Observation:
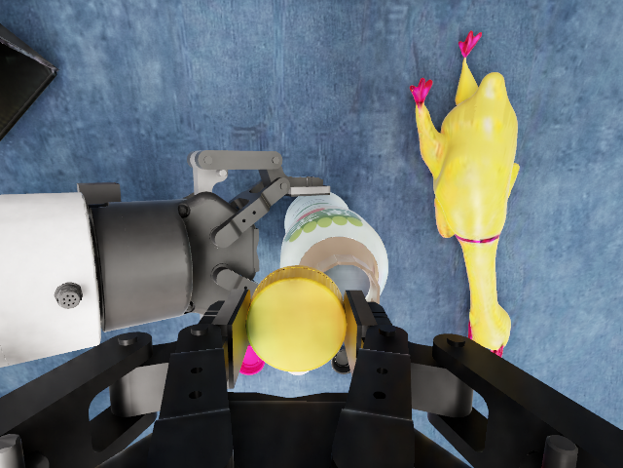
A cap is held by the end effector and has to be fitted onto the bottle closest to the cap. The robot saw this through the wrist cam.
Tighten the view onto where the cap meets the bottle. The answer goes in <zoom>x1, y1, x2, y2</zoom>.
<zoom>150, 170, 440, 460</zoom>
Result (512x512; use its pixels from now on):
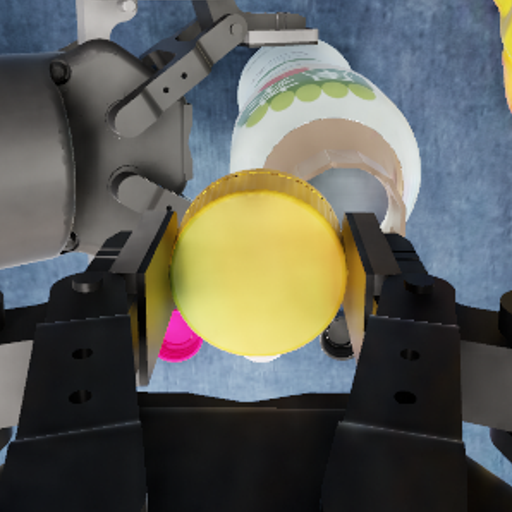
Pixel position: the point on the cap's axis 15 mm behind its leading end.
x=258, y=273
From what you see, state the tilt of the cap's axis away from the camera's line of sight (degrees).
22°
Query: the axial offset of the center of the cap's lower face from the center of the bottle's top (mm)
15.2 mm
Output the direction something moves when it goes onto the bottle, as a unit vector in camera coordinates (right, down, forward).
[-0.07, -0.19, 0.98]
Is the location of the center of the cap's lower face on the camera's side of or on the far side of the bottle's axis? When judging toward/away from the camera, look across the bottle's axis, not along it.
Camera's side
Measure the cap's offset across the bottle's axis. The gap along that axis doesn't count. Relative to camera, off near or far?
Near
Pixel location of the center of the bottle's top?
x=344, y=223
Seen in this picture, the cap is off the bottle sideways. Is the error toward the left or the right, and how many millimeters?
Toward the left, 21.8 mm
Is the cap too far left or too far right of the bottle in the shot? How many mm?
Left, 21.8 mm
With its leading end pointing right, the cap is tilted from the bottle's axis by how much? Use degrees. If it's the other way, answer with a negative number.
3
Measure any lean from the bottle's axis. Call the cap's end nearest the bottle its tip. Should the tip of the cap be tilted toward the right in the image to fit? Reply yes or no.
no
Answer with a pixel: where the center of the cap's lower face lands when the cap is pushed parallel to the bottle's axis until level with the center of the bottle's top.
x=258, y=224
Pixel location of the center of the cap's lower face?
x=260, y=247
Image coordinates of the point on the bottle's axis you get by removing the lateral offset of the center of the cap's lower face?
x=354, y=245
